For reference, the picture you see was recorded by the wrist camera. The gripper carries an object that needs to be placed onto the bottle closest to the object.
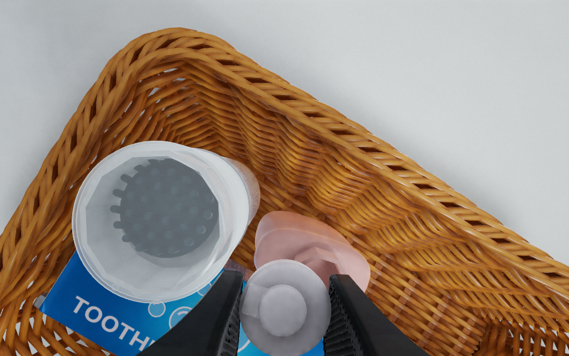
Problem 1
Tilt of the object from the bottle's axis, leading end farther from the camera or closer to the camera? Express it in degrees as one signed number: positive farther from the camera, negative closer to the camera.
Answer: 8
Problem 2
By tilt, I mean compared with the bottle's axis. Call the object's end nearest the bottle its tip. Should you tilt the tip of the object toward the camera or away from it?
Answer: toward
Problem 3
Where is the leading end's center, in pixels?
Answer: (284,301)
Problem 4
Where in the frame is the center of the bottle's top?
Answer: (320,283)
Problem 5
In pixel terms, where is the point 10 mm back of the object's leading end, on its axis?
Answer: (285,306)
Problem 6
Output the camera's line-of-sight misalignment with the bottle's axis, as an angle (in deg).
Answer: 17
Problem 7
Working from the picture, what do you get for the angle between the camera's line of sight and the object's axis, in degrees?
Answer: 9
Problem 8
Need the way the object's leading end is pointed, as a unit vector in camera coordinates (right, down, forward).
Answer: [-0.03, 0.14, 0.99]
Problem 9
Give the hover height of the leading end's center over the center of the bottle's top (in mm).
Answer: 13.9
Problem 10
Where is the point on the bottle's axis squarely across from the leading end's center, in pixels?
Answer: (325,295)
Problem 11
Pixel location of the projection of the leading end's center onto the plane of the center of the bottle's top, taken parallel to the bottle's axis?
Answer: (282,288)
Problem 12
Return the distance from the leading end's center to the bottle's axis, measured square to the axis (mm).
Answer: 13.0
